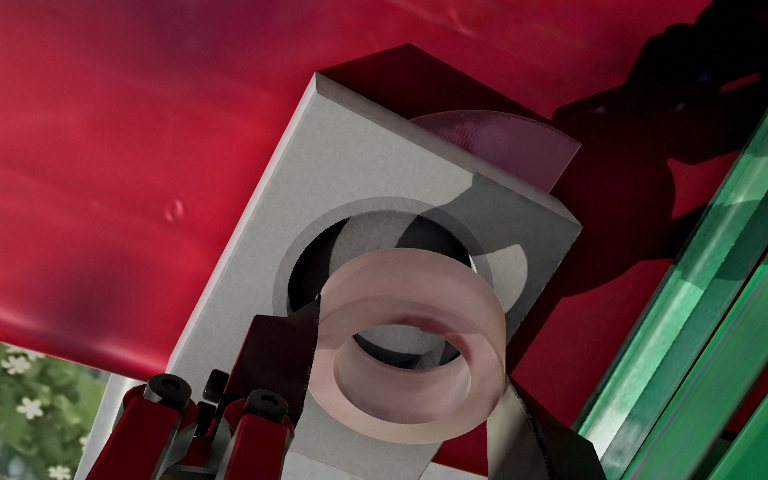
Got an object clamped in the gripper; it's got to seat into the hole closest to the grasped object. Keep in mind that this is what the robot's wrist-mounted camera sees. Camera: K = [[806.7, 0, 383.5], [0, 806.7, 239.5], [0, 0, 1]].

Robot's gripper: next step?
Swing the object's tail end 15° right and 12° toward the camera, pivoting on its leading end. Shift the object 5 mm left. Then guide it straight in.

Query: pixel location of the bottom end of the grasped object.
[410, 323]

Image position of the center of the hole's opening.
[384, 301]

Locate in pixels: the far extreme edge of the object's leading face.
[429, 390]

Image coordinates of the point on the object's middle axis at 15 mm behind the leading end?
[402, 371]

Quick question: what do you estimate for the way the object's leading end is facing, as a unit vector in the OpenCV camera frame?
[0.13, -0.58, 0.81]

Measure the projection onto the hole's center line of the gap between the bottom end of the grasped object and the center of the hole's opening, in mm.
11 mm
